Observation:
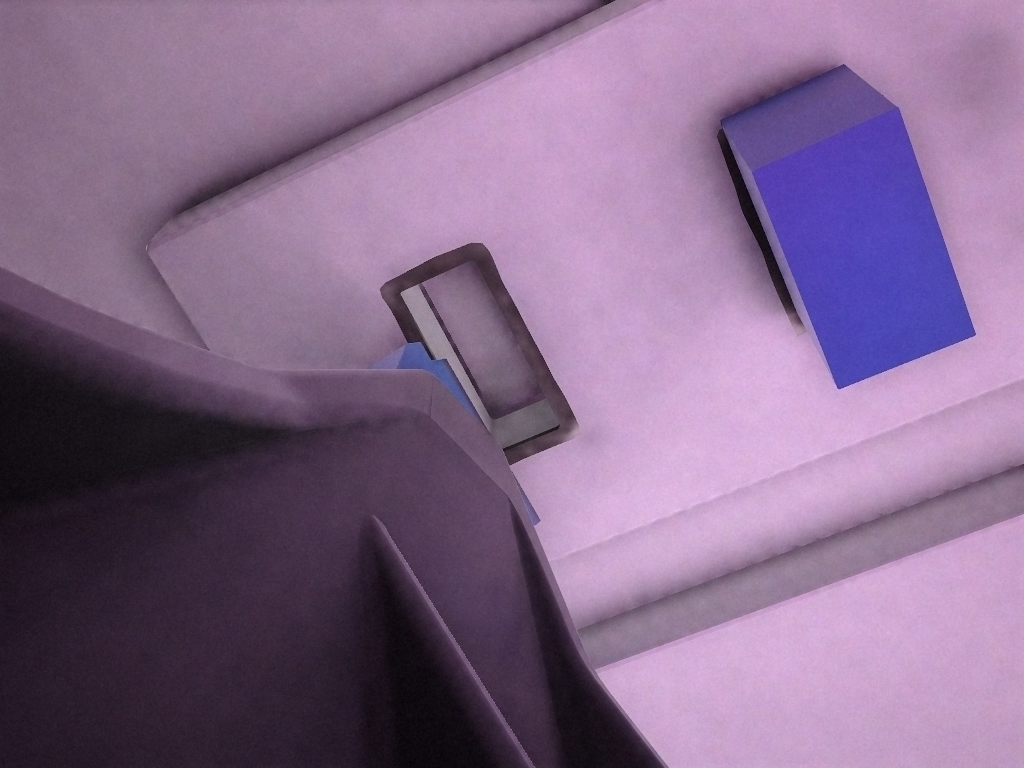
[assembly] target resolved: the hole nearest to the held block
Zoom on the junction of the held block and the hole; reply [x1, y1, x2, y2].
[260, 120, 790, 650]
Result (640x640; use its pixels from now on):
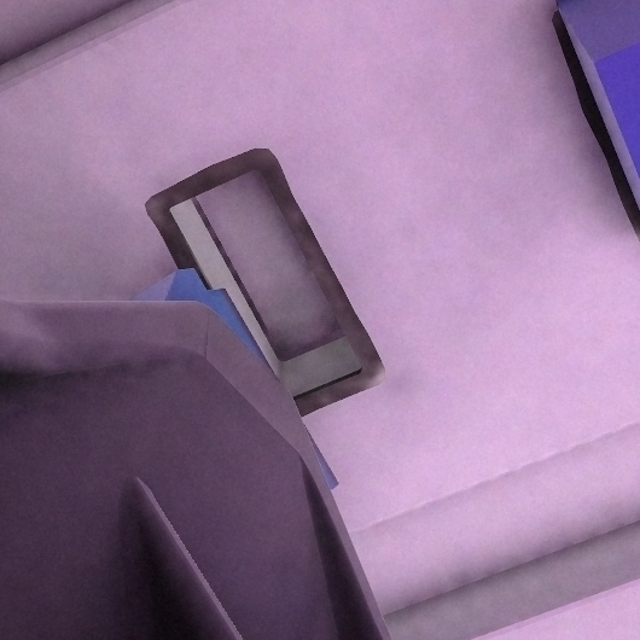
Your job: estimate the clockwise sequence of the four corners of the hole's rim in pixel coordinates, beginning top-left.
(164, 209), (258, 166), (365, 372), (275, 409)
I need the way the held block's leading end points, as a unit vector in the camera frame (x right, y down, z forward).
[0.27, -0.07, 0.96]
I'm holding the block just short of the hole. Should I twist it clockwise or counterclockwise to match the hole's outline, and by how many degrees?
Clockwise, 9 degrees.
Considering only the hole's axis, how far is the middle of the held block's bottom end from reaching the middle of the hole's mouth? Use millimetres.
7 mm
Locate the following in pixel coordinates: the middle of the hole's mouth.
(267, 292)
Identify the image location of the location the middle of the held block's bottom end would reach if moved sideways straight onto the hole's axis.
(263, 327)
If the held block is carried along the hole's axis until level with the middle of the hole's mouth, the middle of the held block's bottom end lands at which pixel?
(254, 366)
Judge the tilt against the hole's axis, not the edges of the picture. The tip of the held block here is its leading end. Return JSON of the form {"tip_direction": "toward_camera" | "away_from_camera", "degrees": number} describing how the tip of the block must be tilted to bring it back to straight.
{"tip_direction": "toward_camera", "degrees": 19}
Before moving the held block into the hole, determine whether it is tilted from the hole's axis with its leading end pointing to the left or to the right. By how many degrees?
17° right
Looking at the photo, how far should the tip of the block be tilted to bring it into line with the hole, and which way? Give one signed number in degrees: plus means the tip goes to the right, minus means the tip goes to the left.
-17°
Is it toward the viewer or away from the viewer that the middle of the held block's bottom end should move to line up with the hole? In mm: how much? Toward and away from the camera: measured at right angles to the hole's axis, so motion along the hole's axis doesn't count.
7 mm toward
